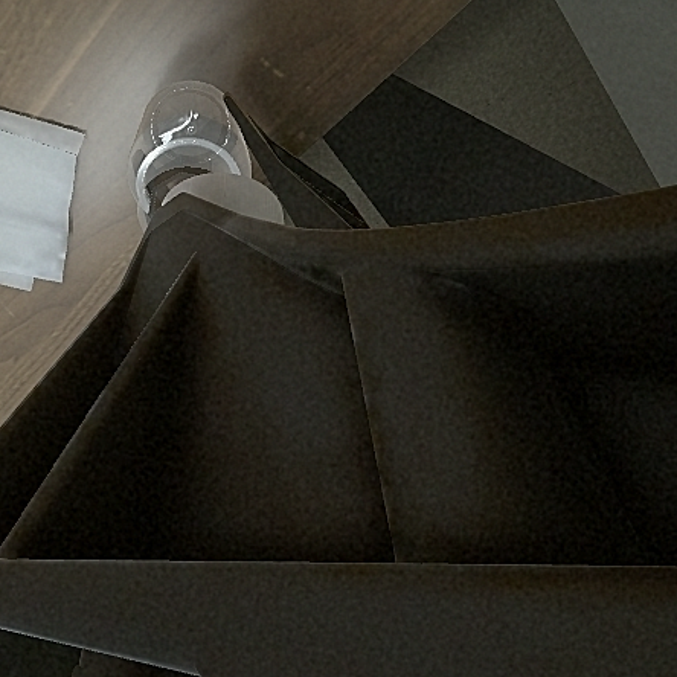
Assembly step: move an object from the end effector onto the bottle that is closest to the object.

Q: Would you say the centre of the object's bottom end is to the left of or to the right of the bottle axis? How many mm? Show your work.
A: Leading end at (221, 219), bottle at (188, 208)
Gap along the axis ≈ 7.1 mm
Pushed straight on, it lands at (220, 207)
Its miss has a component of 31.6 px to the right
Scale that way ≈ 3.15 px/mm
Offset = 31.6 / 3.15 = 10.0 mm
So: 10.0 mm right
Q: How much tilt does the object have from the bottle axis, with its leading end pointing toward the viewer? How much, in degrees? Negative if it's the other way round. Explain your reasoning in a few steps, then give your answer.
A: Leading end at (221, 219)
10 mm back along its center line: (220, 244)
If it were straight, that would be at (223, 238)
The difference has a component of 7.1 px away from the viewer
At about 2.9 px/mm, that's 7.1 / 2.9 = 2.4 mm
Its tail end leans asin(2.4 / 10) = 14° that way, so its leading end points toward the viewer
So: 14
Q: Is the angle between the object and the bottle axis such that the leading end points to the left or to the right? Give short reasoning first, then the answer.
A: Leading end at (221, 219)
10 mm back along its center line: (220, 244)
If it were straight, that would be at (223, 238)
The difference has a component of 3.2 px to the left
At about 3.53 px/mm, that's 3.2 / 3.53 = 0.9 mm
Its tail end leans asin(0.9 / 10) = 5° that way, so its leading end points to the right
So: Right
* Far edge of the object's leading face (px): (222, 257)
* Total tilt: 15 degrees
